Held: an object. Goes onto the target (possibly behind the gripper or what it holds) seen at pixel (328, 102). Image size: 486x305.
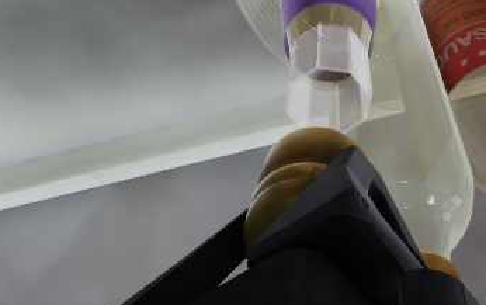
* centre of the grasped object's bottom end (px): (318, 172)
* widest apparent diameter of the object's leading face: 106 px
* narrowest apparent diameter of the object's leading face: 89 px
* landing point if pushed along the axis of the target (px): (318, 150)
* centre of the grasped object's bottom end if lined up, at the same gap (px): (328, 122)
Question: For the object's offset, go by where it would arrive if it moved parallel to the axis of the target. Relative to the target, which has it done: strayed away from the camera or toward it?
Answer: away
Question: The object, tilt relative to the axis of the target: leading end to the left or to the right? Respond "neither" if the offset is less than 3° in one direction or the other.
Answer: right
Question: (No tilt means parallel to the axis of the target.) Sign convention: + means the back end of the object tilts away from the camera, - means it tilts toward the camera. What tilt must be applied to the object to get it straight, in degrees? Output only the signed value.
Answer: +8
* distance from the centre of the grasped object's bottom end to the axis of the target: 20 mm
